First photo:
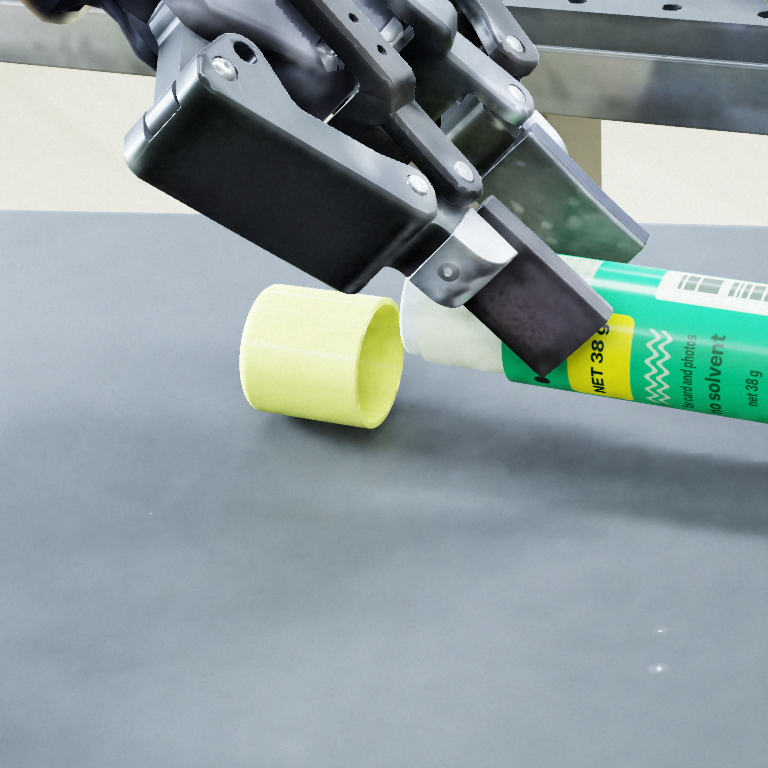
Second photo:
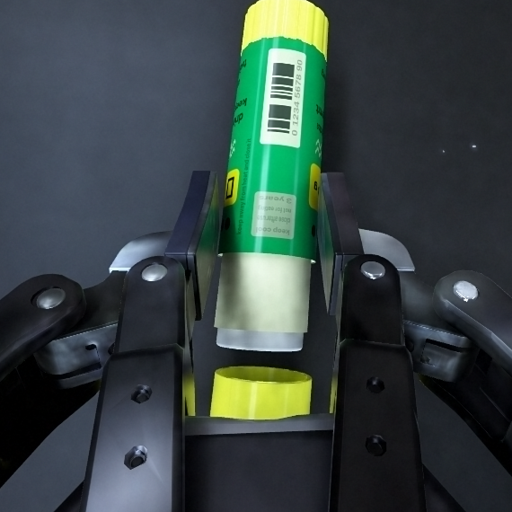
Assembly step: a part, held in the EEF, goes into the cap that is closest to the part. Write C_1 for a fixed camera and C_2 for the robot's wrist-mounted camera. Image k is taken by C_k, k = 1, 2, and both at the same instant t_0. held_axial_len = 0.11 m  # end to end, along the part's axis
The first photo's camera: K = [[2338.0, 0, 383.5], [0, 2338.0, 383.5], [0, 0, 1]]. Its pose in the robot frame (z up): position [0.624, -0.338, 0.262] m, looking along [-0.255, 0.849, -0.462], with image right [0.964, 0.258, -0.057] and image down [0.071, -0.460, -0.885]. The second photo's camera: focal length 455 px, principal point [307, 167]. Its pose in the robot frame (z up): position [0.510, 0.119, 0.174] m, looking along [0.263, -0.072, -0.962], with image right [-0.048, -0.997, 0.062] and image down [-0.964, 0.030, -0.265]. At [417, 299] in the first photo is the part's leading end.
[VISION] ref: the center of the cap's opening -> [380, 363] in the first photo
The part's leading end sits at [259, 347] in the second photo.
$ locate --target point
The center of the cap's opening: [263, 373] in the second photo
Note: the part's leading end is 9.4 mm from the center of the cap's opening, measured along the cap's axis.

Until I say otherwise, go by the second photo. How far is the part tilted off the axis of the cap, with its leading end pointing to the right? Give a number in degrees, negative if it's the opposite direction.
1
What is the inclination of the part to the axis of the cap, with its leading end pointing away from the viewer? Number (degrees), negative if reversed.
-2
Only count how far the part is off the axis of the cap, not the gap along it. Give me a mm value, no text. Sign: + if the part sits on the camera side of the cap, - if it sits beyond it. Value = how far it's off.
16.8
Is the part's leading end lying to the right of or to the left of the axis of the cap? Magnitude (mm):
2.1 mm left
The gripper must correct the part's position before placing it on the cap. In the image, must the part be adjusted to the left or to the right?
To the right
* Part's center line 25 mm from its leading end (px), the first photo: [522, 316]
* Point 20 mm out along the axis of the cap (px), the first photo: [461, 375]
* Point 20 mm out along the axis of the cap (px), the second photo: [269, 308]
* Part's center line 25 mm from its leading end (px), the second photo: [266, 259]
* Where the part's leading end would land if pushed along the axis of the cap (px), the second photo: [256, 383]
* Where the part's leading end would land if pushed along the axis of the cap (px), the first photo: [379, 294]
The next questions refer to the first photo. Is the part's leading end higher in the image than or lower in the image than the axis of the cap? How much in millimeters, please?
15.6 mm higher
